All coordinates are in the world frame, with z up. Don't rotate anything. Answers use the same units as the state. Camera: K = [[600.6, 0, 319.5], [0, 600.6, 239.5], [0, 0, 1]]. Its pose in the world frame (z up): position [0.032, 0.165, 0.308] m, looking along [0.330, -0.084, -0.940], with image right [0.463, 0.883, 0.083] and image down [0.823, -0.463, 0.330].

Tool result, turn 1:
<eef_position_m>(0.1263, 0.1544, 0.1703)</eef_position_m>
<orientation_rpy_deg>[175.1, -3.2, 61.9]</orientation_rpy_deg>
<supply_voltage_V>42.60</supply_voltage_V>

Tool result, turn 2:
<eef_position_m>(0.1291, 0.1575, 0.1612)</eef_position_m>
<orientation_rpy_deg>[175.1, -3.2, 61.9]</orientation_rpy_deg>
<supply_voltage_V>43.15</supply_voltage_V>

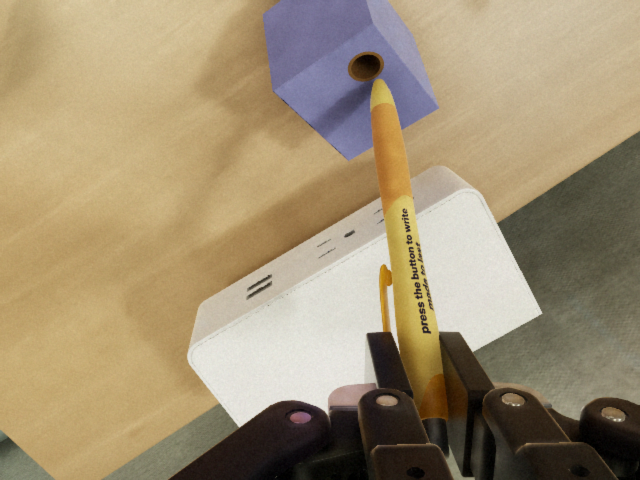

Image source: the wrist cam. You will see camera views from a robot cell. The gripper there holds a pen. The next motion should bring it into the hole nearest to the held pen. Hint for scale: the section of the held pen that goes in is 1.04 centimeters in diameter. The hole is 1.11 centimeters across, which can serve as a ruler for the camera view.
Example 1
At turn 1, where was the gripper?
(0.1263, 0.1544, 0.1703)
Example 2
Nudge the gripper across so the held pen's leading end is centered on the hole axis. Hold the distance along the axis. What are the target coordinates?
(0.1233, 0.1549, 0.1644)
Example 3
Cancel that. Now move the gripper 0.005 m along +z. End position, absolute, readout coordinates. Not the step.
(0.1291, 0.1575, 0.1662)
